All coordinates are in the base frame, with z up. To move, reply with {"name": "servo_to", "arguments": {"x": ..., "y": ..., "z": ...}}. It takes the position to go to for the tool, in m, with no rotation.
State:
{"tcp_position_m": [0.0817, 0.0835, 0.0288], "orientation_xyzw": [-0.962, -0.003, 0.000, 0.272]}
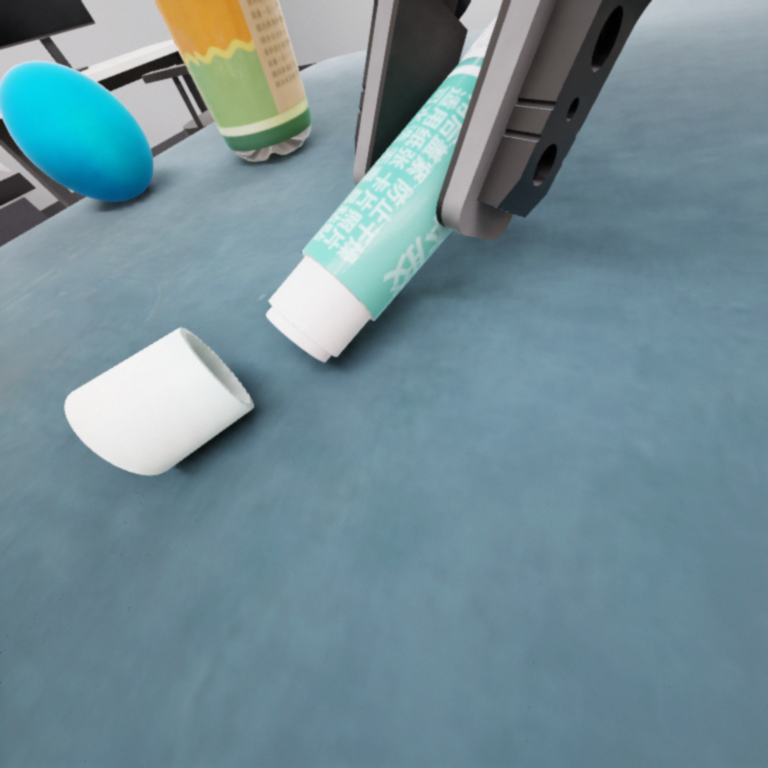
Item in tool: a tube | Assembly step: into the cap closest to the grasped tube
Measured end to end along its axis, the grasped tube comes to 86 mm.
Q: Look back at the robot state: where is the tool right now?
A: [0.0817, 0.0835, 0.0288]

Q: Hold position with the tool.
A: {"name": "servo_to", "arguments": {"x": 0.0817, "y": 0.0835, "z": 0.0288}}
